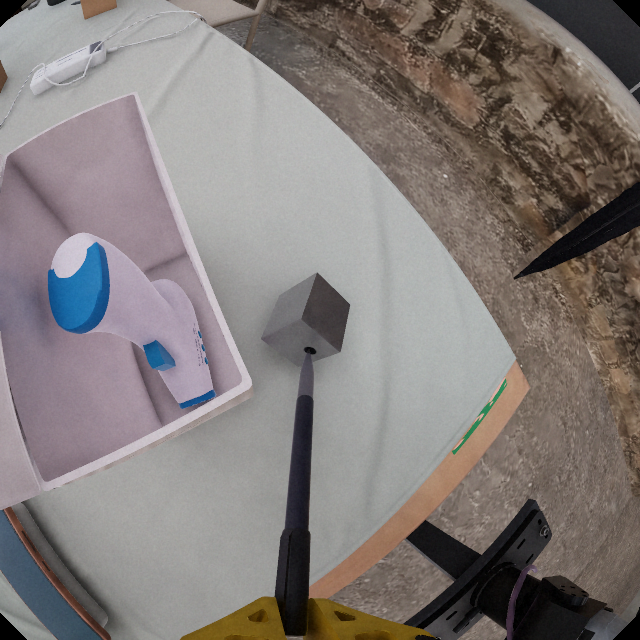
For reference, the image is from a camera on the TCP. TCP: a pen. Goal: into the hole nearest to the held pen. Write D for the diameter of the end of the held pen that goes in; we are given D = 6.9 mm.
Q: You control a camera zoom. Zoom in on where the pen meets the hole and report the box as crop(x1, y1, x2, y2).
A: crop(260, 320, 360, 420)
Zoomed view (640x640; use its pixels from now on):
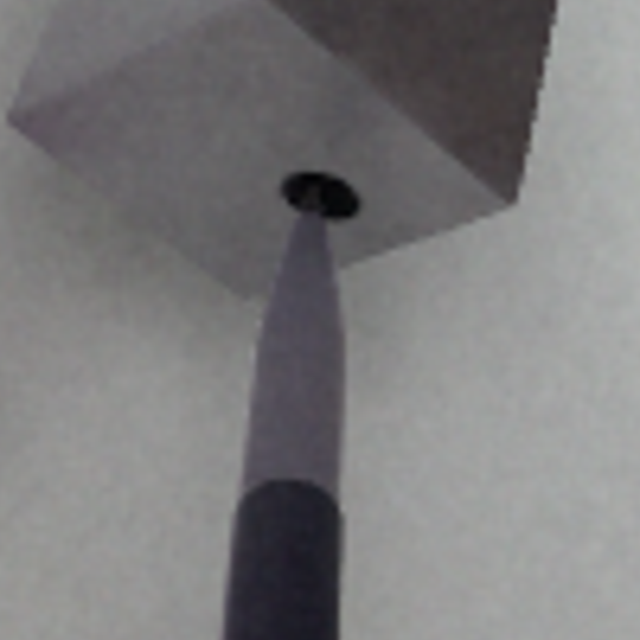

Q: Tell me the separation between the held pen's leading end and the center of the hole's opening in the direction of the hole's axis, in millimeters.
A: 3.0 mm

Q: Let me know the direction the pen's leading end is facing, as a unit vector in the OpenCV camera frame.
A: [0.02, -0.53, 0.85]

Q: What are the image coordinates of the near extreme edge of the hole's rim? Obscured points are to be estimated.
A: (327, 175)

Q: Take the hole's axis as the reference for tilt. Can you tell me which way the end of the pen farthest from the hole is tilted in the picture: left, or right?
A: Right

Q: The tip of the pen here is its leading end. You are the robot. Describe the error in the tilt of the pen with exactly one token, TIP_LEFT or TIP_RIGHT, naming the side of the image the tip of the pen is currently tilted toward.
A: TIP_LEFT

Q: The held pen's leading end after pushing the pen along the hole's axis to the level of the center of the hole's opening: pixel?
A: (319, 166)

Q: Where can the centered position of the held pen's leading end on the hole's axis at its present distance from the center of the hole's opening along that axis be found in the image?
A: (313, 221)

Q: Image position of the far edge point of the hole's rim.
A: (314, 217)

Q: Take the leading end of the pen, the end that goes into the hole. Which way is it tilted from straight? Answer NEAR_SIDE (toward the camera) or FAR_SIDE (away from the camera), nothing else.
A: FAR_SIDE

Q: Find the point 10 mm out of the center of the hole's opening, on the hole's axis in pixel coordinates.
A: (296, 281)

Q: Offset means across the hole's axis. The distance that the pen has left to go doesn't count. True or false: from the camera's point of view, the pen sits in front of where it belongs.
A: True

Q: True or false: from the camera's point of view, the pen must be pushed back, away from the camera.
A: True

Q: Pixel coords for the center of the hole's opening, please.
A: (320, 196)

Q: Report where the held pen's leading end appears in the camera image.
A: (312, 191)

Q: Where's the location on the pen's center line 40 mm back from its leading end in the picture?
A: (288, 503)
